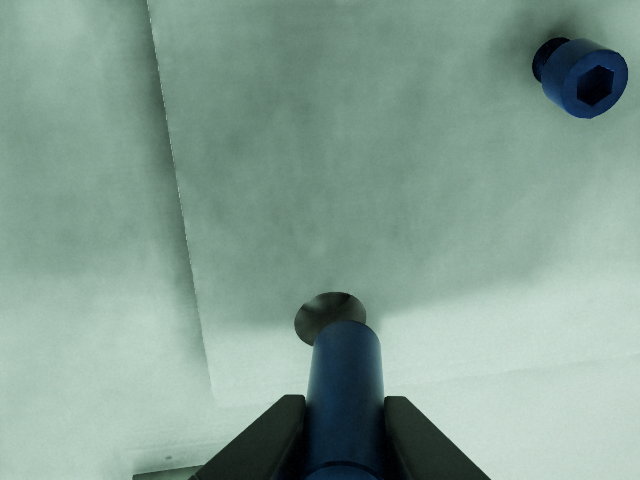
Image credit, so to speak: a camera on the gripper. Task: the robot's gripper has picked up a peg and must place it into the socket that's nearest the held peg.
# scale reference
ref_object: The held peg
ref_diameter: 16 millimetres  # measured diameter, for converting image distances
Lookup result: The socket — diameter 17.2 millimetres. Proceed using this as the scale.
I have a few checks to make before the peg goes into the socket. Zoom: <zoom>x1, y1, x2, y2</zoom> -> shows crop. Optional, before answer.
<zoom>150, 150, 480, 480</zoom>
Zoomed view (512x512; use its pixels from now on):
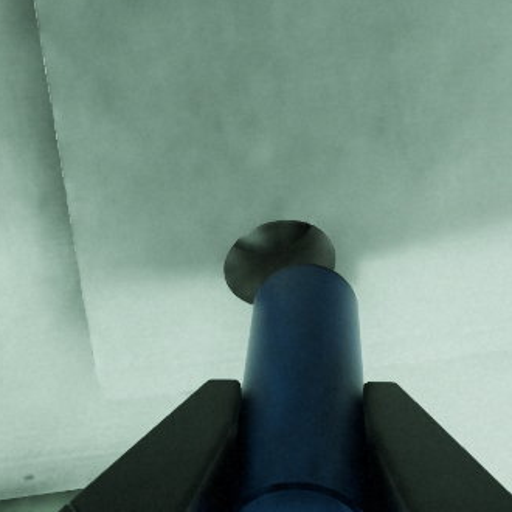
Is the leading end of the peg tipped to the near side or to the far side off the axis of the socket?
Far side
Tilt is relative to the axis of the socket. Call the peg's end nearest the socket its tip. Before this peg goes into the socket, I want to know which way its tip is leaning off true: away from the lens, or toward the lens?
Away from the lens
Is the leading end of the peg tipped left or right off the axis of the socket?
Right
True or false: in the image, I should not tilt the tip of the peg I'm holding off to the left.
False
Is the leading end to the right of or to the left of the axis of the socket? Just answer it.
Right
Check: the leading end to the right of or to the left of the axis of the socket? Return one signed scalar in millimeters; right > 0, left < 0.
2.0
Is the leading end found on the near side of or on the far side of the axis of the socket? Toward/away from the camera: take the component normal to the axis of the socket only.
Far side
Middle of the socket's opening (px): (280, 265)
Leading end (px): (305, 309)
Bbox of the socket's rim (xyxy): [224, 220, 334, 307]
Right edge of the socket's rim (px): (334, 250)
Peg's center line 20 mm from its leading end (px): (303, 384)
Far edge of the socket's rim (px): (291, 305)
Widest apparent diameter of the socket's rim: 113 px
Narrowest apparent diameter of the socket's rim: 84 px
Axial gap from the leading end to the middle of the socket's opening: 4.9 mm
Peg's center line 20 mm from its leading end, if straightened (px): (334, 411)
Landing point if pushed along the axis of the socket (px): (299, 287)
